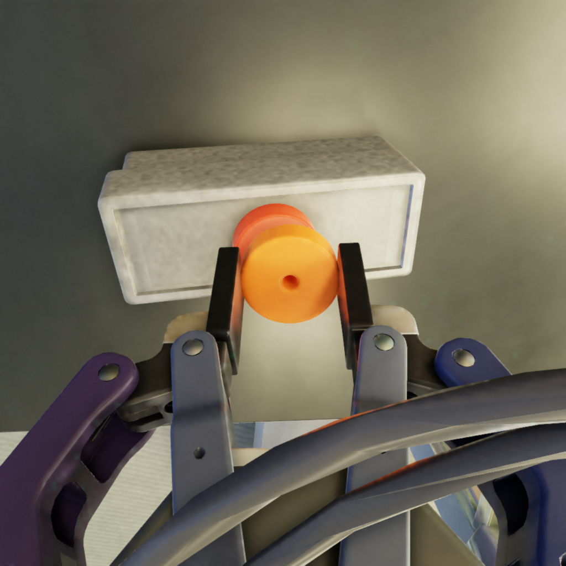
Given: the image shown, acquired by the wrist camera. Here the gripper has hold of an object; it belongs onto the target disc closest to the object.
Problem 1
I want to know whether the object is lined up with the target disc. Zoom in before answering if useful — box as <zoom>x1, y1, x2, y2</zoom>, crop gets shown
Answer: <zoom>180, 160, 370, 350</zoom>
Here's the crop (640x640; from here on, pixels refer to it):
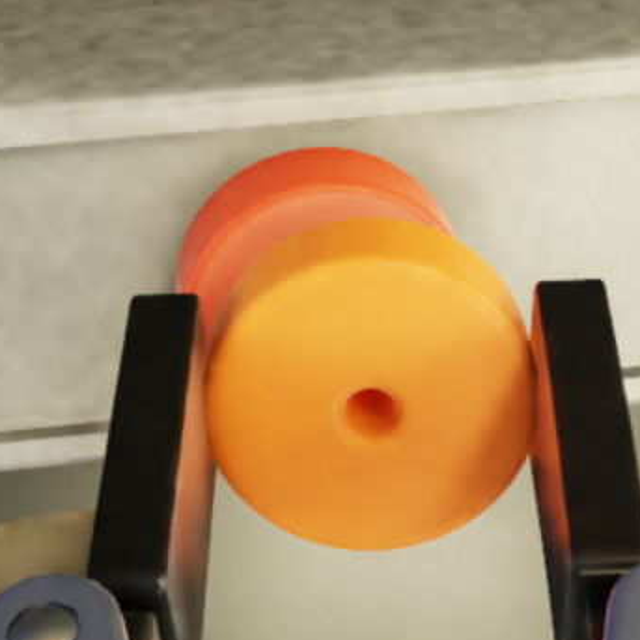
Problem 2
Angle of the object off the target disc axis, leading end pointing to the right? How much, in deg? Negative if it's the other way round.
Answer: 7
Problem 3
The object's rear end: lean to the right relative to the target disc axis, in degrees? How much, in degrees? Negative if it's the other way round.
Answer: -7
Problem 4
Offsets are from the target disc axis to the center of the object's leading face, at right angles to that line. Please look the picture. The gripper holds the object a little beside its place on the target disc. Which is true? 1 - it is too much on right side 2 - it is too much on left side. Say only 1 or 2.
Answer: 1
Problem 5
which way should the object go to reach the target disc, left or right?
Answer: left
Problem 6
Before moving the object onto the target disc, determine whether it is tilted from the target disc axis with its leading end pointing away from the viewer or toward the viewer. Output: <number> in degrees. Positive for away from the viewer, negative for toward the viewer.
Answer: 5
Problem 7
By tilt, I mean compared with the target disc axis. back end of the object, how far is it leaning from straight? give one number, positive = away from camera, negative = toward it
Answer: -5°
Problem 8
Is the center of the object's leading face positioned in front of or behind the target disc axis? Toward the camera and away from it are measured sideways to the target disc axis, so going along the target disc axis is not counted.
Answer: in front
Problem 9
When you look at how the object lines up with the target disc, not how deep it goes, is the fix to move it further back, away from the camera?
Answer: Yes
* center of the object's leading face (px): [369, 362]
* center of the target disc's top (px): [329, 322]
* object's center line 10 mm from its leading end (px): [370, 408]
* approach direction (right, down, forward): [-0.15, -0.53, 0.83]
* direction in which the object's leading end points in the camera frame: [0.00, -0.49, 0.87]
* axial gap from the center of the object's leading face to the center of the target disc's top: 12.5 mm
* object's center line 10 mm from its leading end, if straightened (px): [384, 412]
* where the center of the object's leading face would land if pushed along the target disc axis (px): [351, 307]
